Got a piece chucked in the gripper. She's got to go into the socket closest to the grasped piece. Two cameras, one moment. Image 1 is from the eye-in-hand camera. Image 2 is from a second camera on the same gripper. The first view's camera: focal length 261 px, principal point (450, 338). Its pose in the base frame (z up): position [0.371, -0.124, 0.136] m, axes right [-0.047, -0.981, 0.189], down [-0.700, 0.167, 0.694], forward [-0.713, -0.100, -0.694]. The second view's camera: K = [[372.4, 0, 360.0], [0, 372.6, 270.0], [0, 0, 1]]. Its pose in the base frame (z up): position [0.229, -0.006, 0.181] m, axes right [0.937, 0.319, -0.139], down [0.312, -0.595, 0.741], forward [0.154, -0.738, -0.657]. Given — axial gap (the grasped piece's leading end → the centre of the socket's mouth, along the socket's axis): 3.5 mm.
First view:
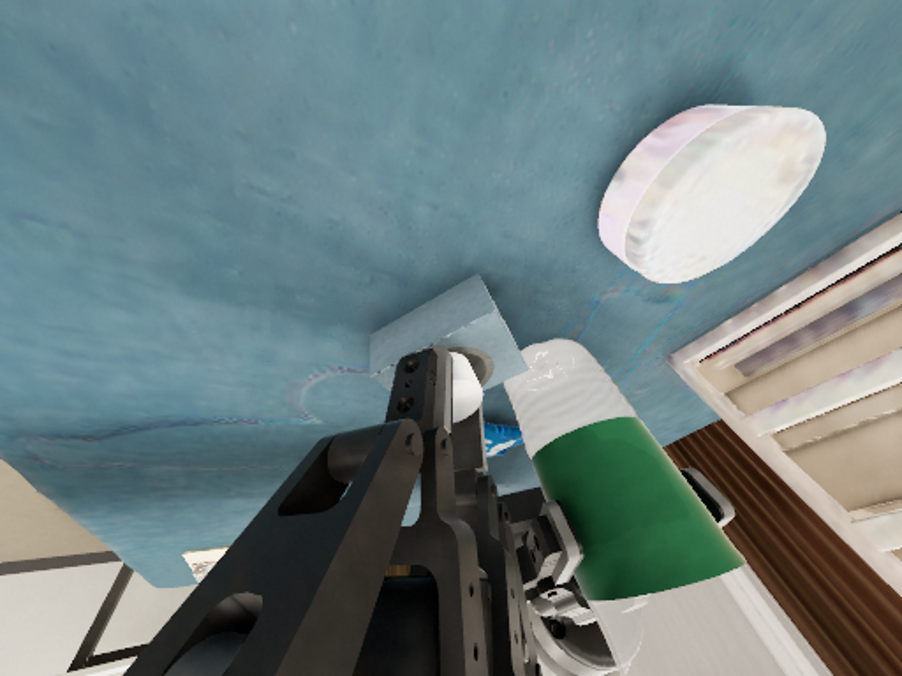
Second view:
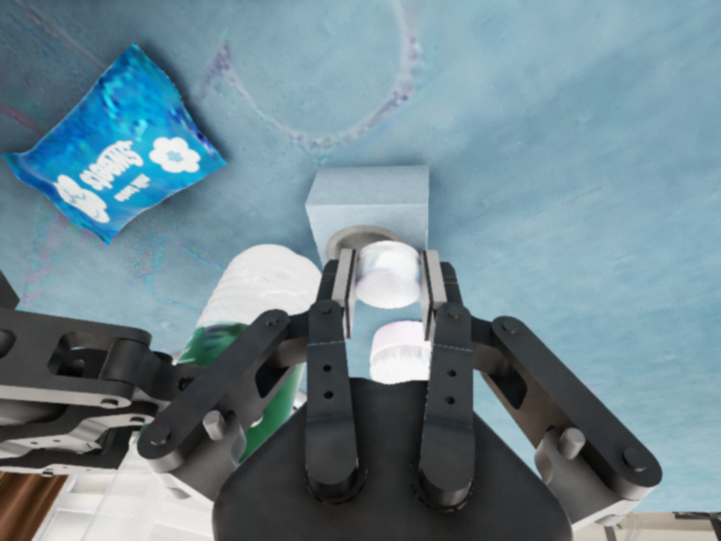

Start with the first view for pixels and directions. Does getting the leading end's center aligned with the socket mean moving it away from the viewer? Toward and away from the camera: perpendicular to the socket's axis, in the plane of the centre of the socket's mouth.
Yes
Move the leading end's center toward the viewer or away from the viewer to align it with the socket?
Away
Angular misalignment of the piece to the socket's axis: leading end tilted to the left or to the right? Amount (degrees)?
Left, 4°
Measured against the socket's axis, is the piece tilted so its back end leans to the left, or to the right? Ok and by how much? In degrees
Right, 4°
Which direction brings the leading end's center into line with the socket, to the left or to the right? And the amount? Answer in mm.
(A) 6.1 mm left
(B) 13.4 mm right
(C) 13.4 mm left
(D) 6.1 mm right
D
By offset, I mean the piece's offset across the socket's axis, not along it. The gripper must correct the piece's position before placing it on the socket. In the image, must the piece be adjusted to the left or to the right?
To the right
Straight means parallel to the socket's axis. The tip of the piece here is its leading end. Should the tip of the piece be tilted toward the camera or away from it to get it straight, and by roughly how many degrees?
Toward the camera, 5°
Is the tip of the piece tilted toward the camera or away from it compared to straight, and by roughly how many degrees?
Away from the camera, 5°
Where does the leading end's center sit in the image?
(441, 374)
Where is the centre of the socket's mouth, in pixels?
(454, 375)
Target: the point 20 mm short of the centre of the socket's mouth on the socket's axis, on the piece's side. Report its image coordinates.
(463, 409)
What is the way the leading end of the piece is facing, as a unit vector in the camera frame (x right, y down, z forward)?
[-0.24, -0.62, 0.75]
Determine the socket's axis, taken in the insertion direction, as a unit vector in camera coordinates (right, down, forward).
[-0.19, -0.69, 0.69]
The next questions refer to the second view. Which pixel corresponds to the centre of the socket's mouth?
(369, 257)
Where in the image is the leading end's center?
(388, 259)
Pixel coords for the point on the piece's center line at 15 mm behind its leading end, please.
(387, 285)
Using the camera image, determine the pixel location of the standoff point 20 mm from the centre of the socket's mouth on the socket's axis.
(363, 289)
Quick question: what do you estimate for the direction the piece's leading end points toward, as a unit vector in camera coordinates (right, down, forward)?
[0.07, -0.80, 0.60]
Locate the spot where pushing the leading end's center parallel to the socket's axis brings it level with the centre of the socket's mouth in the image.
(389, 254)
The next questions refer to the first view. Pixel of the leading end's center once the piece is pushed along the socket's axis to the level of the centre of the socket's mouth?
(440, 368)
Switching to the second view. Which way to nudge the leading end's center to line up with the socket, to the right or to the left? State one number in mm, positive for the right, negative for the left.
-9.5
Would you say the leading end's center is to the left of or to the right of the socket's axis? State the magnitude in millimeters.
Right, 9.5 mm
